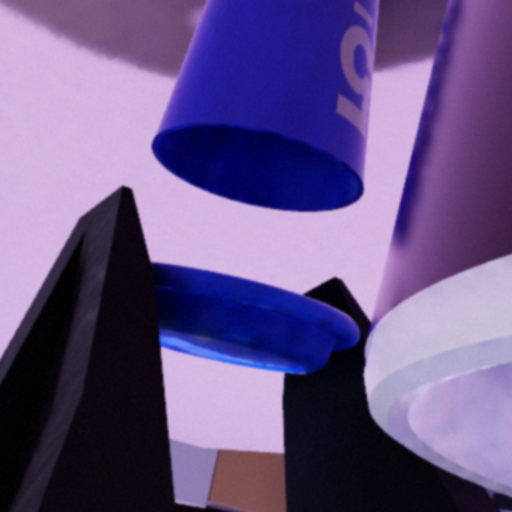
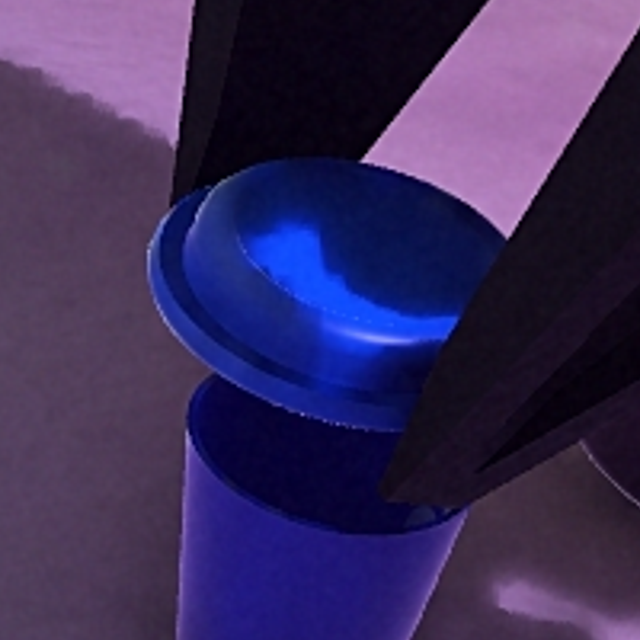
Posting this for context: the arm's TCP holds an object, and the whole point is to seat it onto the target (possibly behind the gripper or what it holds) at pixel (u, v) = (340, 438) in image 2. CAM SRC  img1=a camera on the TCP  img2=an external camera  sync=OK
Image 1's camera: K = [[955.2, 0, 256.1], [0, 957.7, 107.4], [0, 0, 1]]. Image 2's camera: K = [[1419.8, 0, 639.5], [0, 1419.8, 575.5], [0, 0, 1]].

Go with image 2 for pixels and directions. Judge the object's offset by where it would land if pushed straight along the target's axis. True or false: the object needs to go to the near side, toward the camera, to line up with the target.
False

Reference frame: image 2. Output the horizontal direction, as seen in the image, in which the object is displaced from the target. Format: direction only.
left

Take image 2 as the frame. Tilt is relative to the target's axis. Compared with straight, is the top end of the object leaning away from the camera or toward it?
Toward

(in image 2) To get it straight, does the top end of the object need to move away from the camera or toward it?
Away

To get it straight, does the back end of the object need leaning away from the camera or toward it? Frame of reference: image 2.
Away from the camera
